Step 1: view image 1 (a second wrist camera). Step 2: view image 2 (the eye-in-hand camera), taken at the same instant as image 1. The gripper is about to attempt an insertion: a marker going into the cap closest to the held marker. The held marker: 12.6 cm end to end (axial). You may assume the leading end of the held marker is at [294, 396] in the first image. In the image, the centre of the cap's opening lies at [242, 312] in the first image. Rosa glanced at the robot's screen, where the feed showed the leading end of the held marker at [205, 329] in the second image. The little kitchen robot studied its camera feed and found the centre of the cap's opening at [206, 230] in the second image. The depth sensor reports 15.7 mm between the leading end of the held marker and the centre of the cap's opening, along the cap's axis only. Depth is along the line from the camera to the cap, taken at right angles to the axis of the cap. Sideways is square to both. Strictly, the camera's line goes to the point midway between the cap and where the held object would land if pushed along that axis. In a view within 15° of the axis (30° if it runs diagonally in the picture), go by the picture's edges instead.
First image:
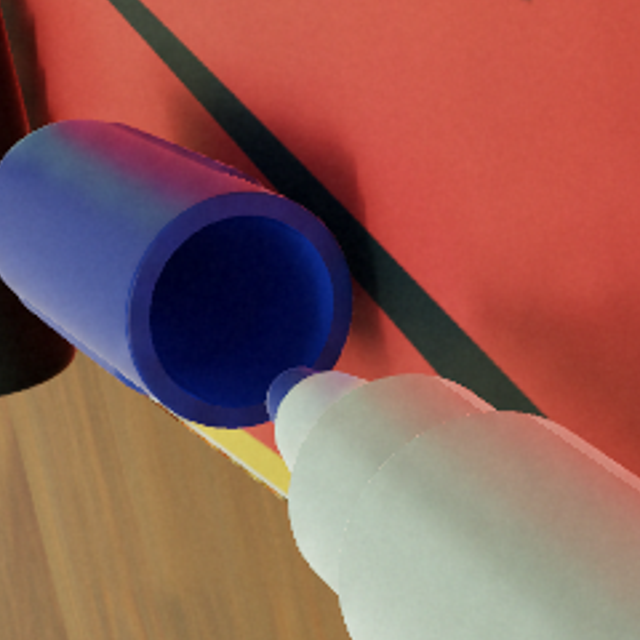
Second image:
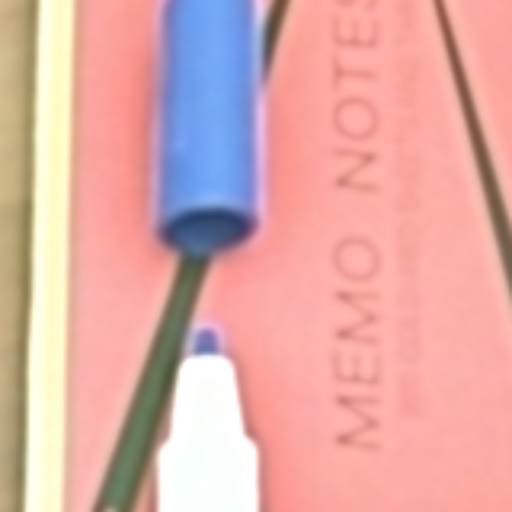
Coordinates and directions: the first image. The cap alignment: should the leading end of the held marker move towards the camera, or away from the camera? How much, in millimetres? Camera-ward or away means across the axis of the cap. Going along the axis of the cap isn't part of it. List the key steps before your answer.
The first image: leading end at [294, 396], cap at [242, 312]
The second image: leading end at [205, 329], cap at [206, 230]
Let g be the gap along the axis, d the offset away from the first image's camera, and s the offset downward in the first image
s ≈ 2.7 mm
In the first image it looks 4.9 mm out along the axis: 0.42 g + 0.91 d - 0.02 s = 4.9
In the second image it looks 12.5 mm out along the axis: 0.89 g + 0.26 d - 0.38 s = 12.5
Solving: g = 15.7 mm, d = -1.8 mm
=> Away, 1.8 mm

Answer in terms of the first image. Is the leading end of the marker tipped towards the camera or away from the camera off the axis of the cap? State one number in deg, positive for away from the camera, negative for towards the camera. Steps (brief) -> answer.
If it were straight, the marker would be seen about 27° from end-on
It's seen about 24° from end-on
Its tail end leans 27 - 24 = 3° towards the camera, so its leading end points away from the camera
=> 3

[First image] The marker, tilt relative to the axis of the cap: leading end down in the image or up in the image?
Up
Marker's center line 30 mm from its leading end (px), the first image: [490, 565]
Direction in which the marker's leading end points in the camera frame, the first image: [-0.34, -0.24, 0.91]
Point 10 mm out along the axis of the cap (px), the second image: [206, 298]
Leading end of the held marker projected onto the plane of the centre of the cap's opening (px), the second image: [207, 219]
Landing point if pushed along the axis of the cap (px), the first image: [196, 334]
